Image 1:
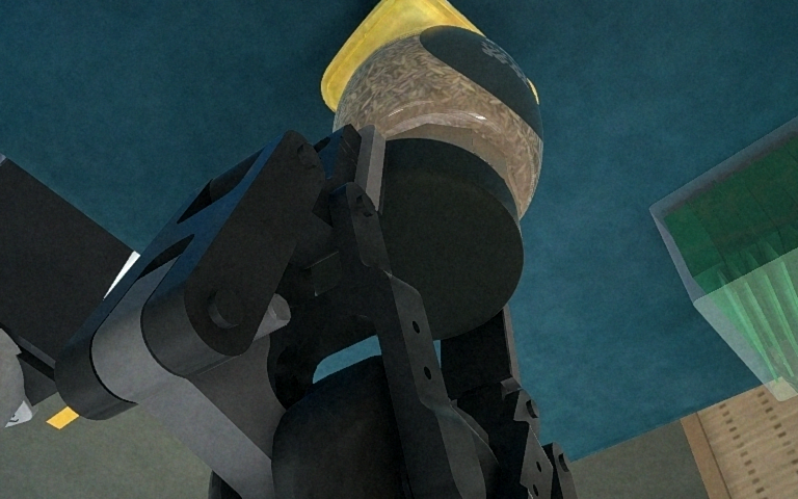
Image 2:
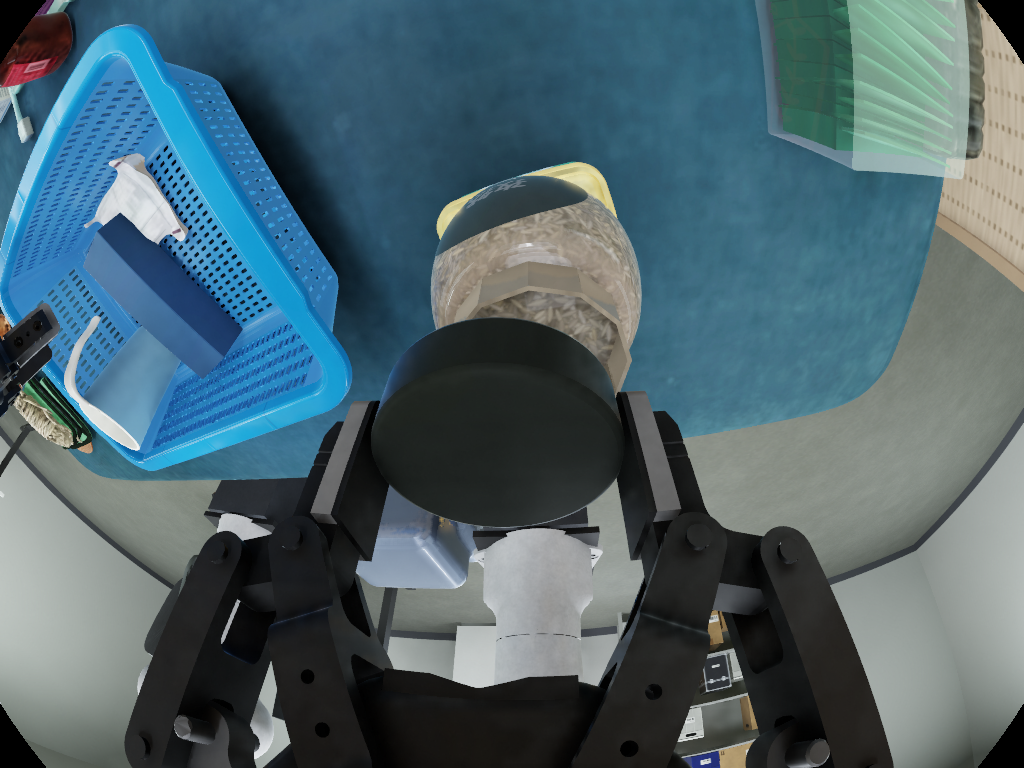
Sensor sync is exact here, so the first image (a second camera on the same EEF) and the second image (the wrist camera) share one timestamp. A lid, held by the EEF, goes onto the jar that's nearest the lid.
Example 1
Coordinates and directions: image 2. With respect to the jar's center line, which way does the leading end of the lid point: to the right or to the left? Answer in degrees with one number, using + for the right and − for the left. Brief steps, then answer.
Leading end at (499, 411)
10 mm back along its center line: (498, 438)
If it were straight, that would be at (497, 438)
The difference has a component of 0.6 px to the right
At about 3.85 px/mm, that's 0.6 / 3.85 = 0.2 mm
Its back end leans asin(0.2 / 10) = 1° that way, so its leading end points to the left
So: -1

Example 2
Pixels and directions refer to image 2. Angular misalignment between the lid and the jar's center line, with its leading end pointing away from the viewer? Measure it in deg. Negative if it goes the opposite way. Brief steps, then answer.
If it were straight, the lid would be seen about 45° from end-on
It's seen about 46° from end-on
Its back end leans 46 - 45 = 1° away from the viewer, so its leading end points toward the viewer
So: -1

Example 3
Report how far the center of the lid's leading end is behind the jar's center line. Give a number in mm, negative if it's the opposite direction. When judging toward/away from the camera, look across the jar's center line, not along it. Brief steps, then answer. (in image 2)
Image 2: leading end at (499, 411), jar at (539, 368)
Image 1: leading end at (414, 226), jar at (436, 220)
Let g be the gap along the axis, d the offset away from image 2's camera, and s the offset to the right in image 2
s ≈ -11.4 mm
In image 2 it looks 11.4 mm out along the axis: 0.63 g + 0.77 d + 0.05 s = 11.4
In image 1 it looks -6.9 mm across the axis (right is positive): -0.88 d + 0.47 s = -6.9
Solving: g = 16.9 mm, d = 1.8 mm
So: +1.8

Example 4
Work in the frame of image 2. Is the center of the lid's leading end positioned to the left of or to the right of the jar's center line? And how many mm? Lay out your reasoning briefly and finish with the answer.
Leading end at (499, 411), jar at (539, 368)
Gap along the axis ≈ 16.9 mm
Pushed straight on, it lands at (502, 372)
Its miss has a component of 37.4 px to the left
Scale that way ≈ 3.28 px/mm
Offset = 37.4 / 3.28 = 11.4 mm
So: Left, 11.4 mm
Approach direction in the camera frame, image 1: [0.05, -0.60, 0.80]
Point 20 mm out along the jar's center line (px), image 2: (541, 415)
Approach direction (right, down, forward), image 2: [0.03, -0.66, 0.75]
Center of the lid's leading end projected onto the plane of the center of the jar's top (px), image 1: (415, 197)

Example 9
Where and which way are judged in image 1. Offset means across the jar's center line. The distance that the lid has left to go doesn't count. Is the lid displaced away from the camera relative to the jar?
No

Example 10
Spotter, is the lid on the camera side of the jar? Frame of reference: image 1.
Yes
